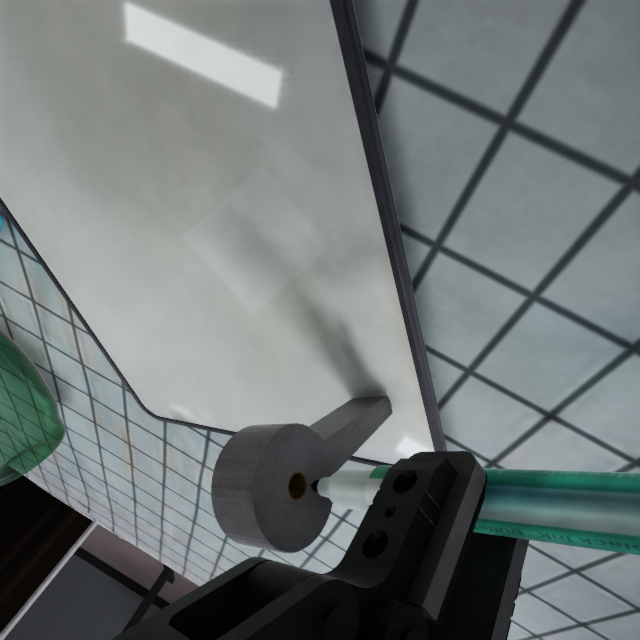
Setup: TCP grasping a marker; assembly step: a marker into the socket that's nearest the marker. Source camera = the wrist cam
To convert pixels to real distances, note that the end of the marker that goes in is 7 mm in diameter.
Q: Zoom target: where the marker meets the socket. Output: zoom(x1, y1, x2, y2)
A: zoom(270, 440, 390, 560)
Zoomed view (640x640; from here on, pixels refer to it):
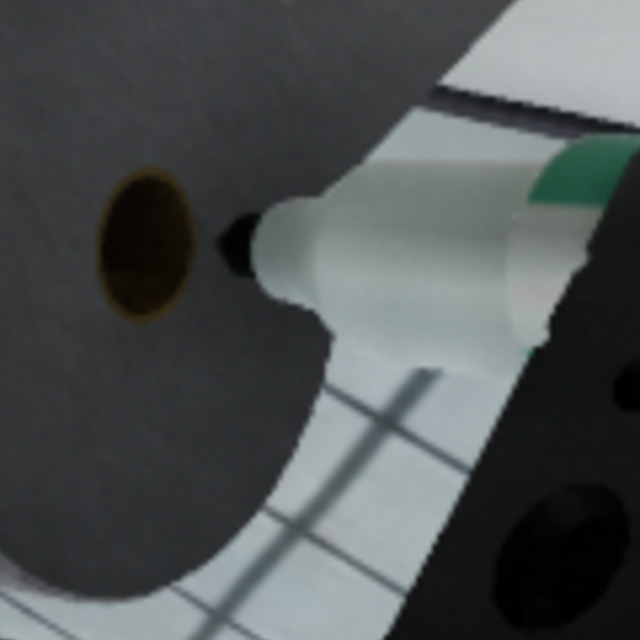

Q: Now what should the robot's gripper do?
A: Swing the marker's rear end 11° farther from the camera, pivoting on its leading end. Shift the marker 6 mm closer to the camera. Then guide it straight in.
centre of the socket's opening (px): (146, 245)
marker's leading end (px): (222, 244)
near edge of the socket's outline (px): (101, 241)
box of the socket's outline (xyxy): [101, 176, 190, 314]
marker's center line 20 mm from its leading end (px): (425, 261)
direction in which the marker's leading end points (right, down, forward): [-0.63, 0.21, 0.75]
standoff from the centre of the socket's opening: 2 mm
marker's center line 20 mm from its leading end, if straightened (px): (466, 262)
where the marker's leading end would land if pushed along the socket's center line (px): (202, 243)
